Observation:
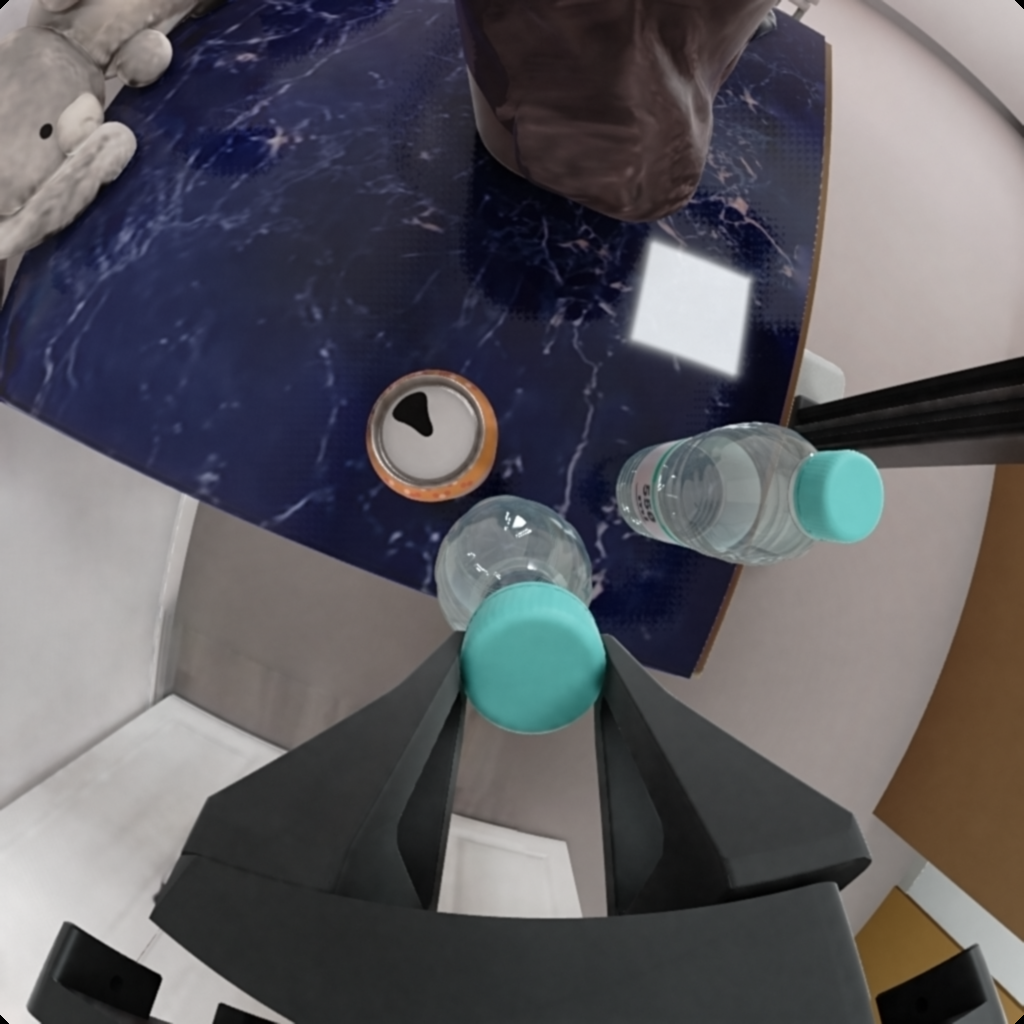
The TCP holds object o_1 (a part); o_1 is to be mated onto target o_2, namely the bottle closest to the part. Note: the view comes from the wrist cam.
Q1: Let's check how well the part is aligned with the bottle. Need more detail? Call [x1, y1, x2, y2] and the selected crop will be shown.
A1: [430, 500, 670, 740]
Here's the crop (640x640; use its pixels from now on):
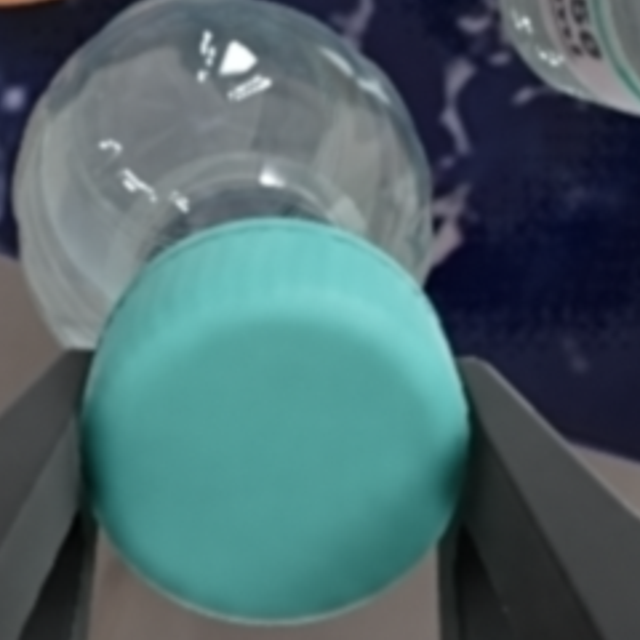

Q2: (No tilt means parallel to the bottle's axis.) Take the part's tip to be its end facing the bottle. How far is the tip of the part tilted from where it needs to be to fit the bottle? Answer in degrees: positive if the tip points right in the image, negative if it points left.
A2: +4°

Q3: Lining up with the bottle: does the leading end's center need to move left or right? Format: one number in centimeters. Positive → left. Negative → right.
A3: 0.02

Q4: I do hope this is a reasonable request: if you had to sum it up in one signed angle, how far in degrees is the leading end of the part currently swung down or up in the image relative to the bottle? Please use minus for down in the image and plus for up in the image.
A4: +4°

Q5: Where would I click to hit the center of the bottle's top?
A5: (243, 290)

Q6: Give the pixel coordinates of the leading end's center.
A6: (271, 388)

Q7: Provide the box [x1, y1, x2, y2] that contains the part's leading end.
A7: [93, 217, 447, 542]

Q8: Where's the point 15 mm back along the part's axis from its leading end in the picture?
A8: (274, 460)

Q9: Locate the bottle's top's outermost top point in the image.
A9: (243, 151)

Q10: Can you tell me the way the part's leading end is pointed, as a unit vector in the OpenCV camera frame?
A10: [0.02, -0.12, 0.99]

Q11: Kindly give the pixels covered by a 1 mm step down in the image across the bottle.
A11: 8.4

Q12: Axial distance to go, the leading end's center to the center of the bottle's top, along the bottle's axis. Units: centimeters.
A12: Hard to tell from nearly end-on: probably 2.60 to 4.30 cm. A side view would settle it.

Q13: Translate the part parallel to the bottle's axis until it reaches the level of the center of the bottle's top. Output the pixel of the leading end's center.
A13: (245, 290)
